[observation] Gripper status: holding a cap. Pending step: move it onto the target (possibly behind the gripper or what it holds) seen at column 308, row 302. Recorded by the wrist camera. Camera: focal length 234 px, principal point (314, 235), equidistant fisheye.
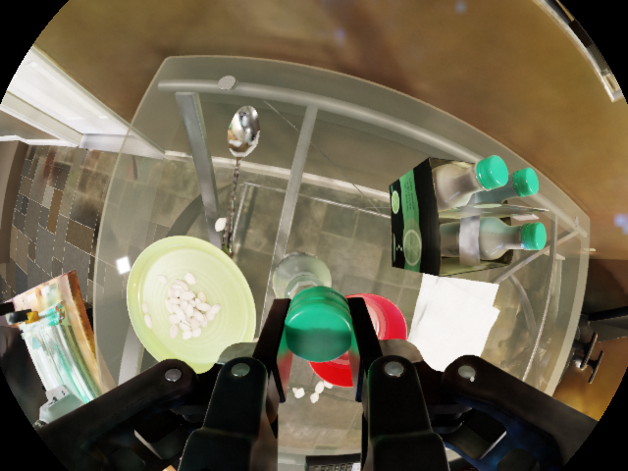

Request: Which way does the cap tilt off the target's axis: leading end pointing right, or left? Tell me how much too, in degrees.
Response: 8° right
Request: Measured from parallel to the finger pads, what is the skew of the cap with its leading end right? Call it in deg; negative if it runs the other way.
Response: 1
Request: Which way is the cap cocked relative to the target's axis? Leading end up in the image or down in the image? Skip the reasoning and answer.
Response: up
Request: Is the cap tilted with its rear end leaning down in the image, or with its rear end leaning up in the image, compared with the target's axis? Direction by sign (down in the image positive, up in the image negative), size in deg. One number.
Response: 13
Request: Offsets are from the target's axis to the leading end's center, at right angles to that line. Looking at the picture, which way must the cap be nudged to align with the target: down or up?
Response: Down
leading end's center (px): (319, 314)
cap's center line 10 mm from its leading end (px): (319, 327)
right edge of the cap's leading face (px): (351, 314)
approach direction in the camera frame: [-0.10, 0.04, 0.99]
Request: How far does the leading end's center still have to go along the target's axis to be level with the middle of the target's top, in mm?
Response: Hard to tell when looking along the axis: about 25 to 39 mm. A side view would settle it.
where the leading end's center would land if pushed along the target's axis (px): (312, 296)
